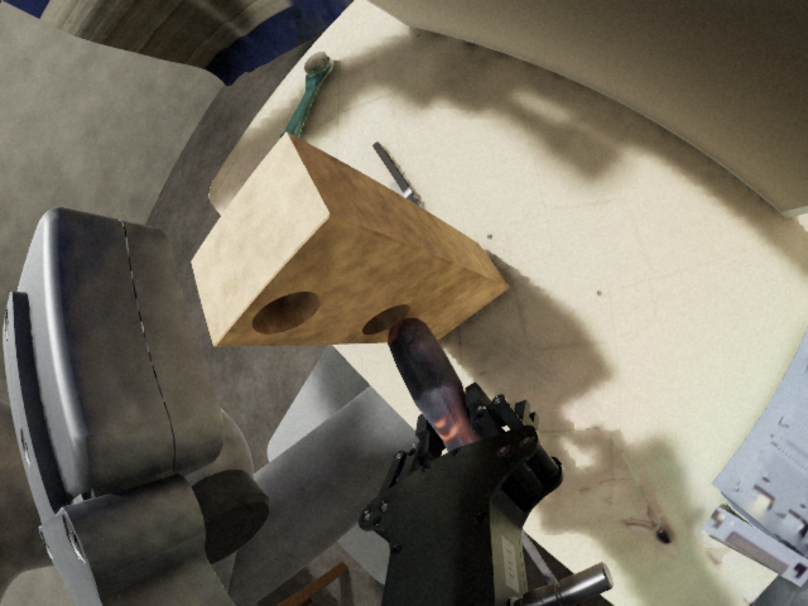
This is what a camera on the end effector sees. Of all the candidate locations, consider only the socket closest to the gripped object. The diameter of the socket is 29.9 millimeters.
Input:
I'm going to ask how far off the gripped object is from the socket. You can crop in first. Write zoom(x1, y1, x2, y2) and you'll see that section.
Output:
zoom(310, 250, 500, 440)
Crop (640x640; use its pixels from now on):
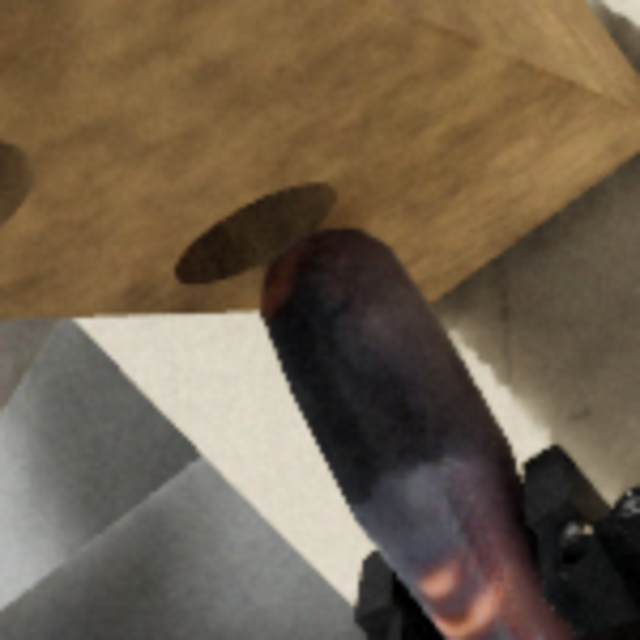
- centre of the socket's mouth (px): [256, 235]
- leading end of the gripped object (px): [304, 243]
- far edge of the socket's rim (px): [271, 259]
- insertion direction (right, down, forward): [-0.47, -0.81, 0.35]
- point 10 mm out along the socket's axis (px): [284, 286]
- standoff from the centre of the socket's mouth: 1 mm
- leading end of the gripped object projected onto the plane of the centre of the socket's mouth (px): [301, 239]
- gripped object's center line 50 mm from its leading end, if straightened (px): [447, 493]
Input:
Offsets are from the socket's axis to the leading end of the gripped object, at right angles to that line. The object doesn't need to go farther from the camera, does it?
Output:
No, it doesn't.
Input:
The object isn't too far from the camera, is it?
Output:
Yes, it is.
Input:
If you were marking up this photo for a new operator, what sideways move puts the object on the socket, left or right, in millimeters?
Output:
Left, 6 mm
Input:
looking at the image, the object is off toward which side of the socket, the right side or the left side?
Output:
the right side
